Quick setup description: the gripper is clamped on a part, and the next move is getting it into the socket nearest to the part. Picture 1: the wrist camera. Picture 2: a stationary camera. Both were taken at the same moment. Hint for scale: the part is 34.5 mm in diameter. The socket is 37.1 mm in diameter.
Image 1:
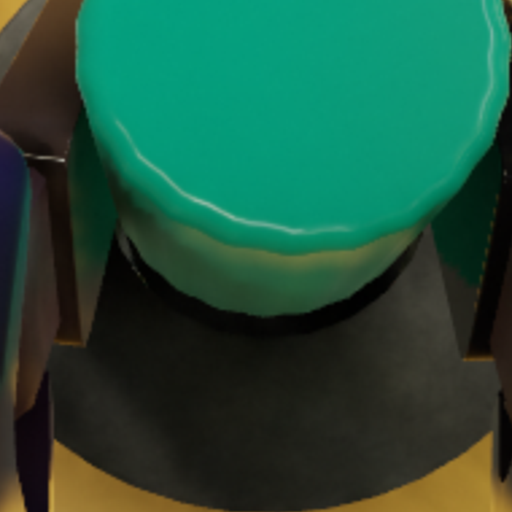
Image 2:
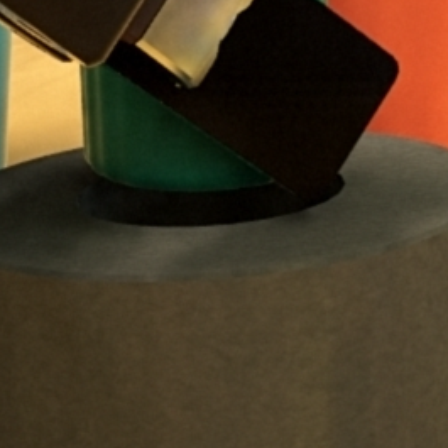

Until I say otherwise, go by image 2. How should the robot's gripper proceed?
Swing the part's tail end 3° further from the camera, pivoting on its lower end. Then slide it straight in.
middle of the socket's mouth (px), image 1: (269,179)
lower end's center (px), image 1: (268,165)
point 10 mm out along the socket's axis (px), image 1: (269,155)
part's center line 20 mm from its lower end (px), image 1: (281,108)
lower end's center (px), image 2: (210,156)
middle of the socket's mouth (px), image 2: (210,189)
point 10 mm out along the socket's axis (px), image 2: (205,118)
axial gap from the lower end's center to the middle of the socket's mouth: 4.5 mm
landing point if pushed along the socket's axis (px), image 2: (212,188)
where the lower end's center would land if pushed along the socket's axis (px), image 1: (267,176)
